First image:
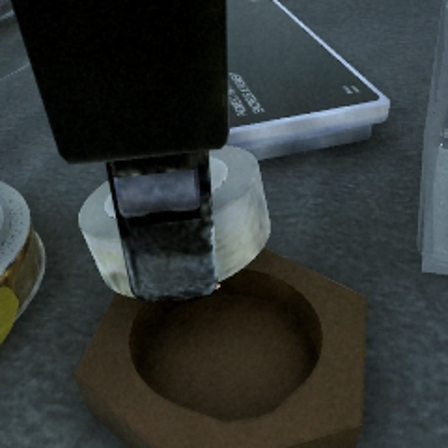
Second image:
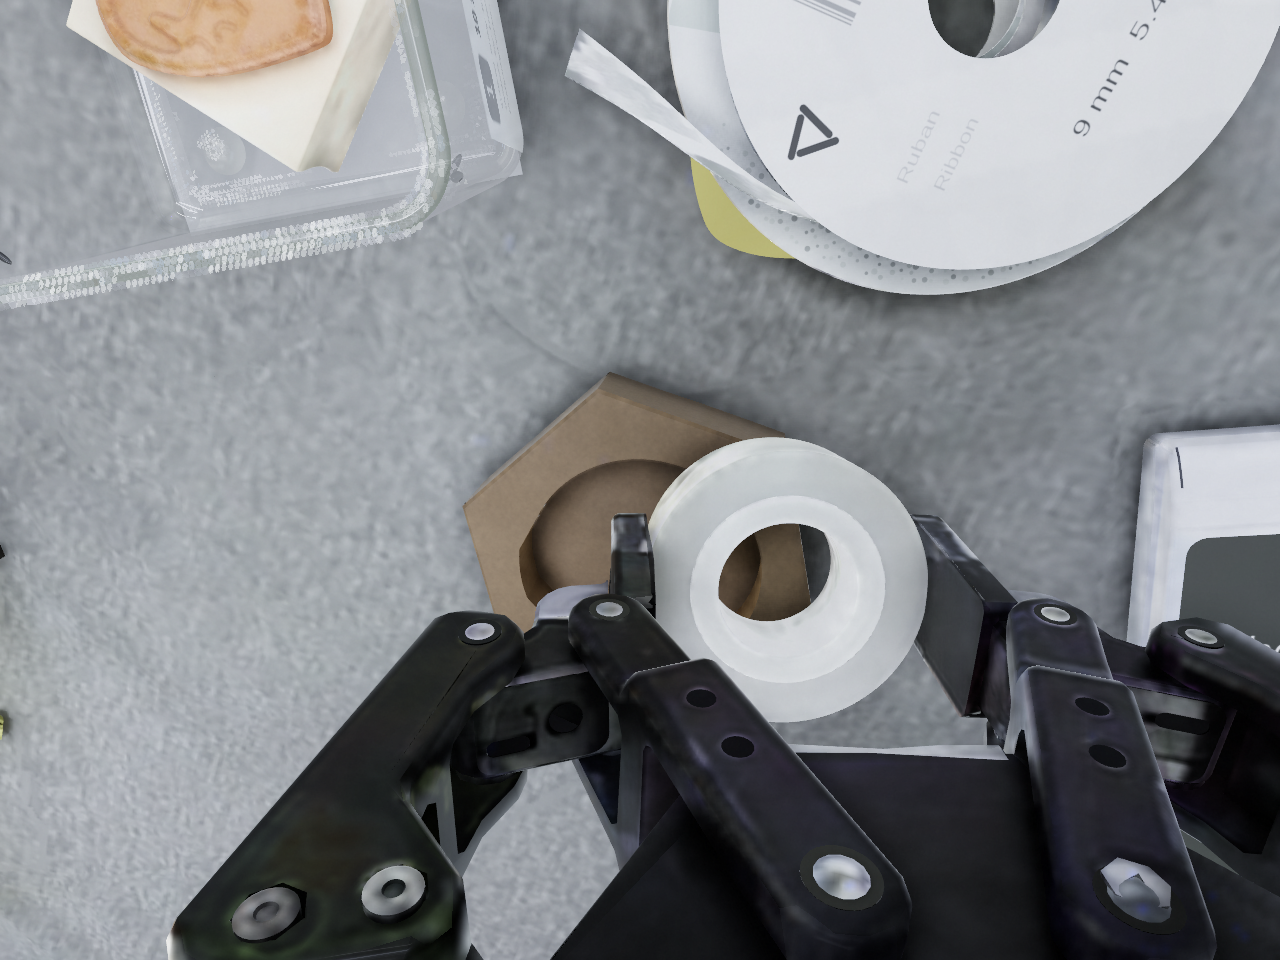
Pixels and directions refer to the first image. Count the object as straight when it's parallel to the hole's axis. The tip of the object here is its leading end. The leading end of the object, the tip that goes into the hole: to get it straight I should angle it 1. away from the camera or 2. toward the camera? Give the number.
1

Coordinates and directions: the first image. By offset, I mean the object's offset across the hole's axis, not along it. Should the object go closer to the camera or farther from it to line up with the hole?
Closer

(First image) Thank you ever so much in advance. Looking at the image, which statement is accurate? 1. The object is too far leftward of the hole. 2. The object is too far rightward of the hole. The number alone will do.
1

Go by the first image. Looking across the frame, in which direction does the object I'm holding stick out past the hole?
To the left.

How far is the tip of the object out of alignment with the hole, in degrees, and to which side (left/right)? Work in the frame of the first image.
10 degrees, right
